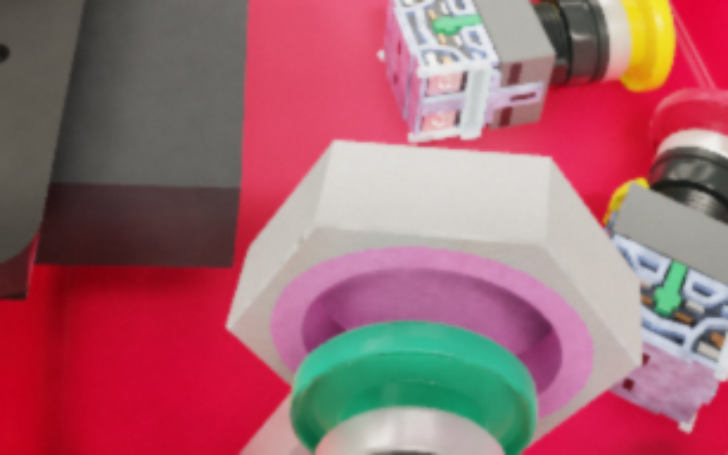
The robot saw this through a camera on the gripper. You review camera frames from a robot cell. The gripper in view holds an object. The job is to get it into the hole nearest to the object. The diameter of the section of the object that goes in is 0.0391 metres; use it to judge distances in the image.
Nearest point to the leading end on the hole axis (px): (430, 352)
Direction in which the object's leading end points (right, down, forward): [0.02, -0.62, 0.79]
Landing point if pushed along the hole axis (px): (416, 373)
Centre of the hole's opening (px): (431, 348)
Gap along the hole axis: 0.8 mm

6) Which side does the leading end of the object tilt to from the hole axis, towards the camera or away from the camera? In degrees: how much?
Away, 2°

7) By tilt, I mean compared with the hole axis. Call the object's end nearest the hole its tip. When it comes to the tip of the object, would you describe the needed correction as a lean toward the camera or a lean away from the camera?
Toward

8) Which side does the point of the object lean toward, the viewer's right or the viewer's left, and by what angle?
The viewer's left, 4°

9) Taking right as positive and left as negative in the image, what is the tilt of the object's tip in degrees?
-4°
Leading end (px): (415, 378)

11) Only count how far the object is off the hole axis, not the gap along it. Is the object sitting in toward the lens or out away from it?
out
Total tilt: 5°
